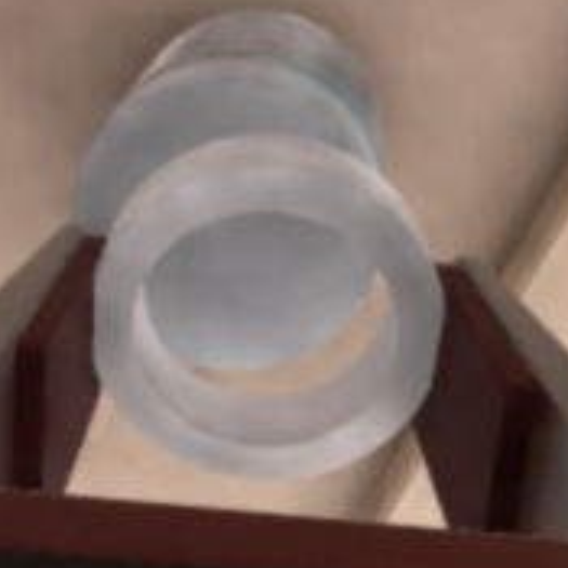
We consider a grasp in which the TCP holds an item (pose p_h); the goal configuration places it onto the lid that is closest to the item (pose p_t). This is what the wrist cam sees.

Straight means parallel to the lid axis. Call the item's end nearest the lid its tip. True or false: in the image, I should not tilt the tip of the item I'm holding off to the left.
True
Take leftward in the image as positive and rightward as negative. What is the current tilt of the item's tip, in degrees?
4°
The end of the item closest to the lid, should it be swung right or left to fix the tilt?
It should be swung right.
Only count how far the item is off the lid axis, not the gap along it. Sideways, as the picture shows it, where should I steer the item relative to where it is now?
Further left
